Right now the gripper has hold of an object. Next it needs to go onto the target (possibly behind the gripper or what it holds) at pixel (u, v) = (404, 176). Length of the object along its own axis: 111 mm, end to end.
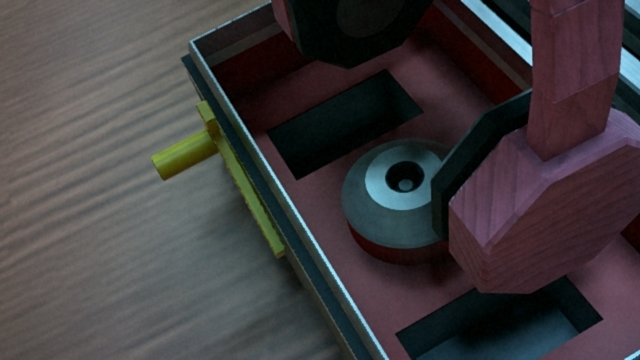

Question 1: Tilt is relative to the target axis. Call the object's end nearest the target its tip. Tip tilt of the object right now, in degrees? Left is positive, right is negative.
+3.5°
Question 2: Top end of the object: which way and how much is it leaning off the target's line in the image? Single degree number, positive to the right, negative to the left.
3.5°
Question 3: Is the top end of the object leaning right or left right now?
Right
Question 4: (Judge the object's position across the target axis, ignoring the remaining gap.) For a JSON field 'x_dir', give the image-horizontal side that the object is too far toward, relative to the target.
right
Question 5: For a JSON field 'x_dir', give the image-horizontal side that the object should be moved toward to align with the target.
left
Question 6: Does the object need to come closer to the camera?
Yes.
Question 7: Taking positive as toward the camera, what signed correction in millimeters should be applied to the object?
+9 mm
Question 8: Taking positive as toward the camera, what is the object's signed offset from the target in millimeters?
-9 mm
